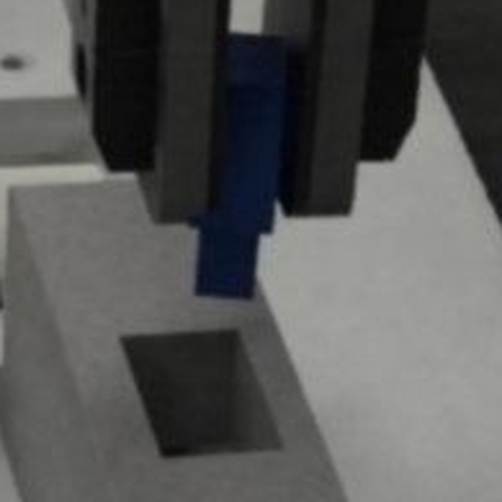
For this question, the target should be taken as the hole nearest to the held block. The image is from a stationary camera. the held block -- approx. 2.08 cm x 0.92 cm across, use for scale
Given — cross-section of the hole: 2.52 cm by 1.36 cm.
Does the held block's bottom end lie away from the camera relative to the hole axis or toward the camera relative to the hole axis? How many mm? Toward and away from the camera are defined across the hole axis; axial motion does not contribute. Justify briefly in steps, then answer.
Lower end at [226, 249], hole at [200, 392]
Gap along the axis ≈ 12.4 mm
Pushed straight in, it lands at [220, 345]
Its miss has a component of 48.1 px away from the camera
Scale that way ≈ 4.76 px/mm
Offset = 48.1 / 4.76 = 10.1 mm
=> 10.1 mm away
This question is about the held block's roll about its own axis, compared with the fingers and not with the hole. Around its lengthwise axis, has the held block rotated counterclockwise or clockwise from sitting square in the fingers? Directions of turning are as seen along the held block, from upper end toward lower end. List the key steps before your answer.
Across its lower end, its midline runs from [197, 246] to [255, 251]
Square in the fingers, that would run from [197, 250] to [255, 247]
So it's rolled about 12° clockwise
=> Clockwise
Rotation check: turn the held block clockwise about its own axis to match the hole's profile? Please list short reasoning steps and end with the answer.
Across its lower end, its midline runs from [197, 246] to [255, 251]
Matched to the hole, that would run from [197, 250] to [255, 247]
So it's rolled about 13° clockwise
=> No
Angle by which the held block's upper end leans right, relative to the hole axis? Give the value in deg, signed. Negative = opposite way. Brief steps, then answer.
Lower end at [226, 249]
20 mm back along its center line: [241, 99]
If it were straight, that would be at [236, 89]
The difference has a component of 6.0 px right
At about 9.29 px/mm, that's 6.0 / 9.29 = 0.6 mm
Its upper end leans asin(0.6 / 20) = 2° that way, so its lower end points left
=> 2
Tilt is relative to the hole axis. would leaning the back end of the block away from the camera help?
yes
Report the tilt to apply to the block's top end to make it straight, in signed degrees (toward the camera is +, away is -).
-6°
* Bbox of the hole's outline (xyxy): [118, 328, 285, 458]
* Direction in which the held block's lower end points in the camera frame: [-0.10, 0.76, 0.64]
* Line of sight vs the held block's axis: 54°
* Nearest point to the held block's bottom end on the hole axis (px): [206, 295]
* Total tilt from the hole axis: 6°
